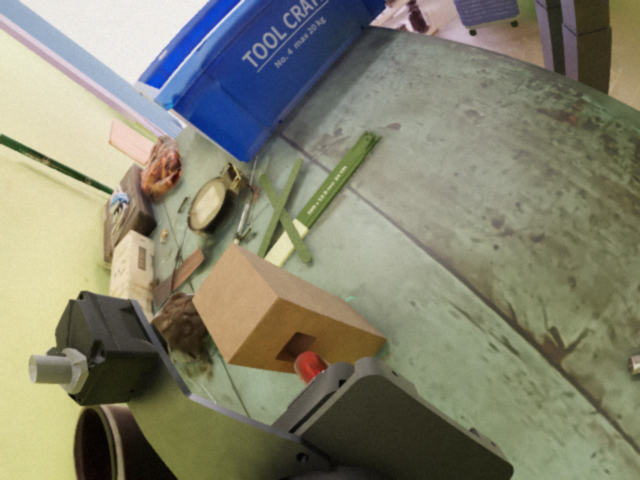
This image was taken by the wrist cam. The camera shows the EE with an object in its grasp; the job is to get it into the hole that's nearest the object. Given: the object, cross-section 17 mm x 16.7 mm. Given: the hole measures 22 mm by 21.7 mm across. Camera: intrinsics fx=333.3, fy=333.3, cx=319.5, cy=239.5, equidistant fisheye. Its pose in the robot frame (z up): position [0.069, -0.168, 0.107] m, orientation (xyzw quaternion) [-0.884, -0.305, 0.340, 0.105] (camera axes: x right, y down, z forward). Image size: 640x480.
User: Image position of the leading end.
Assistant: (303, 357)
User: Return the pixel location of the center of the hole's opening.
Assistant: (296, 348)
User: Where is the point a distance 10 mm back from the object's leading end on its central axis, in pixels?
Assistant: (313, 369)
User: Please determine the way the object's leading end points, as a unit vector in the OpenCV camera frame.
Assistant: [-0.63, -0.55, 0.55]
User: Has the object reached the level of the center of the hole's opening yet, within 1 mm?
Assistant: No
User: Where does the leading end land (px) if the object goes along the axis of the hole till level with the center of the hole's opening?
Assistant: (299, 352)
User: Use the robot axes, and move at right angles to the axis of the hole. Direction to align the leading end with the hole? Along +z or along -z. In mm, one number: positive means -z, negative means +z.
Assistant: -6
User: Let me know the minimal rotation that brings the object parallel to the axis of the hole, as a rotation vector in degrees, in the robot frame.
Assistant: [0, -8, 2]
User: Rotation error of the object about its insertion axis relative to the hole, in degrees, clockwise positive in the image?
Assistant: +12
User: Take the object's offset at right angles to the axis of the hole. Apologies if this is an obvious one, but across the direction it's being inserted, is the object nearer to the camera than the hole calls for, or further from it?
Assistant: further
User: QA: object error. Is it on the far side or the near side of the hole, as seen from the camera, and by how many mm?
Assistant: Far side, 6 mm
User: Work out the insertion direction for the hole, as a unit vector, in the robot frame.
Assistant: [-1.00, 0.00, 0.00]
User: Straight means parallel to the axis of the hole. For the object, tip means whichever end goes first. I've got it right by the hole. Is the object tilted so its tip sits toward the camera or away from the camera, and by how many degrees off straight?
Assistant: Tip toward the camera, 9°
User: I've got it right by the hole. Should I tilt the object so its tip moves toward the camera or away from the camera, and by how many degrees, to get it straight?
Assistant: Tip away from the camera, 9°
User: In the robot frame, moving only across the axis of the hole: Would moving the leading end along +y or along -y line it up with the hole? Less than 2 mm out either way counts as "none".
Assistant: +y
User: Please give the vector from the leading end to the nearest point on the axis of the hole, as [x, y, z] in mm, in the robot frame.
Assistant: [0.0, 2.7, 5.9]
